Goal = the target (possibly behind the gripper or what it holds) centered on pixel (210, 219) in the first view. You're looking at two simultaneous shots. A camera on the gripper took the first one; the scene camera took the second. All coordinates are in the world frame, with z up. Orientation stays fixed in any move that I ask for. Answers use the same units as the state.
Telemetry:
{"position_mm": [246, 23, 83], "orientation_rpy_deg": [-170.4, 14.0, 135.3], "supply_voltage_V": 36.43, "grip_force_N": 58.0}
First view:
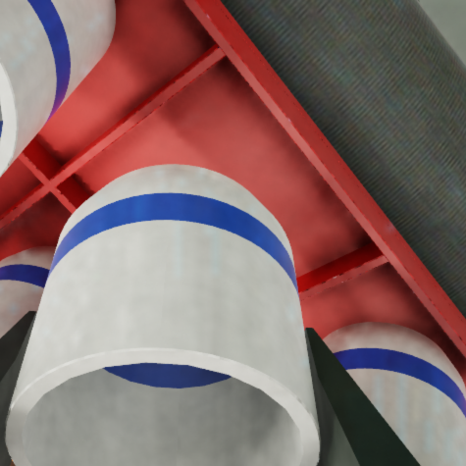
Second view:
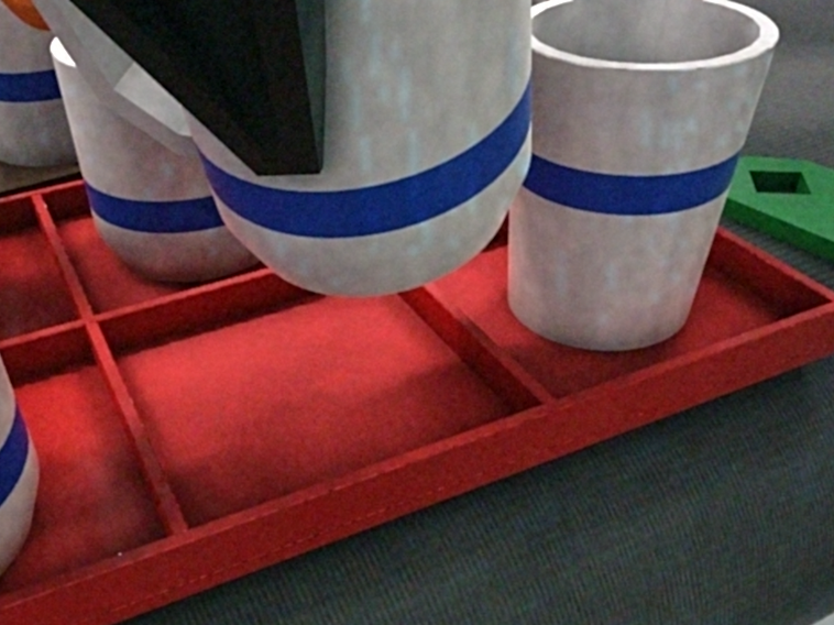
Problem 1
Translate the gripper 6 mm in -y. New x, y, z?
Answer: [246, 17, 83]

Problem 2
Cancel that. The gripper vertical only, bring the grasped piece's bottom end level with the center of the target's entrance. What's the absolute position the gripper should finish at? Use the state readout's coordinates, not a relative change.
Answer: [246, 23, 44]
